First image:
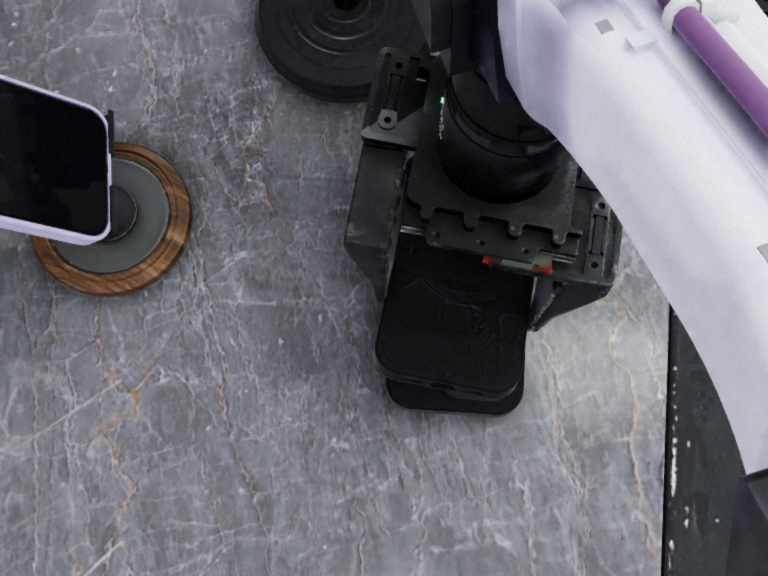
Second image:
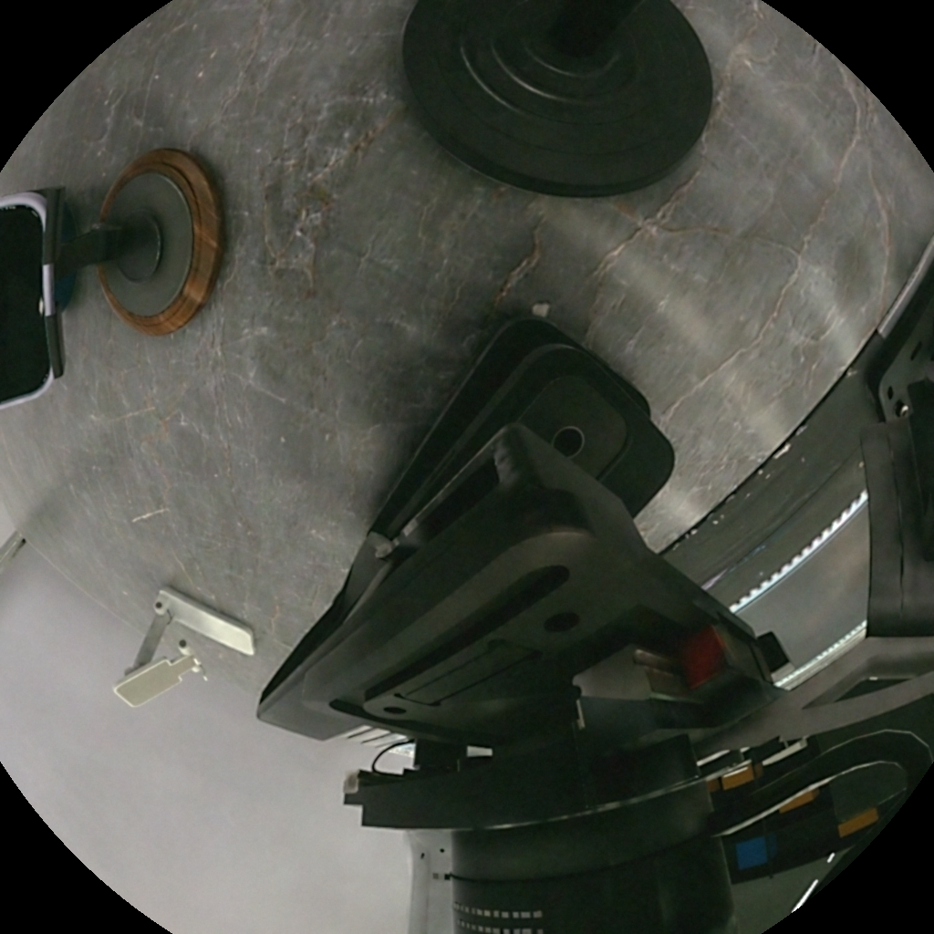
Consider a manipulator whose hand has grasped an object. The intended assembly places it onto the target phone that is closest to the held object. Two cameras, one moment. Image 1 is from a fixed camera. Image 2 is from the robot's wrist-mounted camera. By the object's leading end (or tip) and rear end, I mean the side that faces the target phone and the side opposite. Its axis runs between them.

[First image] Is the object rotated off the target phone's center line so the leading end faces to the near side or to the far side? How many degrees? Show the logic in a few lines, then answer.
If it were straight, the object would be seen about 18° from end-on
It's seen about 31° from end-on
Its rear end leans 31 - 18 = 13° to the far side, so its leading end points to the near side
Final answer: 13 deg to the near side
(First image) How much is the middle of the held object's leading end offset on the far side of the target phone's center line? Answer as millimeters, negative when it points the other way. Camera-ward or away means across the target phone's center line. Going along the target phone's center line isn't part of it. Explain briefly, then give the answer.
The first image: leading end at (463, 263), target phone at (460, 277)
The second image: leading end at (490, 541), target phone at (491, 494)
Let g be the gap along the axis, d the offset away from the first image's camera, and s the offset to the right in the first image
s ≈ 0.1 mm
In the first image it looks 7.7 mm out along the axis: 0.29 g + 0.96 d = 7.7
In the second image it looks 18.8 mm out along the axis: 0.63 g - 0.6 d + 0.5 s = 18.8
Solving: g = 29.0 mm, d = -0.8 mm
Final answer: -0.8
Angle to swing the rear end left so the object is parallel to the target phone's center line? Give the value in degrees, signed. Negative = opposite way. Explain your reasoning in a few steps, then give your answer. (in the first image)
Leading end at (463, 263)
10 mm back along its center line: (466, 254)
If it were straight, that would be at (464, 257)
The difference has a component of 1.1 px right
At about 1.89 px/mm, that's 1.1 / 1.89 = 0.6 mm
Its rear end leans asin(0.6 / 10) = 3° that way, so its leading end points left
Final answer: 3
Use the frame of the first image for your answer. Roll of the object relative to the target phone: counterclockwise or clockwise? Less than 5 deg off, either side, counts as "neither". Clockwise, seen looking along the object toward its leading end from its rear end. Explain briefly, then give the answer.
Across its leading end, its midline runs from (394, 249) to (532, 277)
Matched to the target phone, that would run from (393, 256) to (532, 270)
So it's rolled about 7° clockwise
Final answer: Clockwise
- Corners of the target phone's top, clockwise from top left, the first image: (405, 151), (531, 158), (520, 413), (386, 403)
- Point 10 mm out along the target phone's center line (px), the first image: (461, 272)
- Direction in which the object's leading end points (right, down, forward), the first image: [-0.08, 0.47, 0.88]
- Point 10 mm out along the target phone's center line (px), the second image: (491, 508)
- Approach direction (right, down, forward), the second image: [0.05, -0.57, 0.82]
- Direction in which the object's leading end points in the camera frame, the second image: [-0.13, -0.45, 0.88]
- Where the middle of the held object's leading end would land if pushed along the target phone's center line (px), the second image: (490, 495)
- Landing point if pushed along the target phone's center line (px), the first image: (460, 278)
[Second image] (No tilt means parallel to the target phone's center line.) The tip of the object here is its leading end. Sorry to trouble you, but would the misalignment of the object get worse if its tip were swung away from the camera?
Yes
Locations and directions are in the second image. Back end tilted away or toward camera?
toward
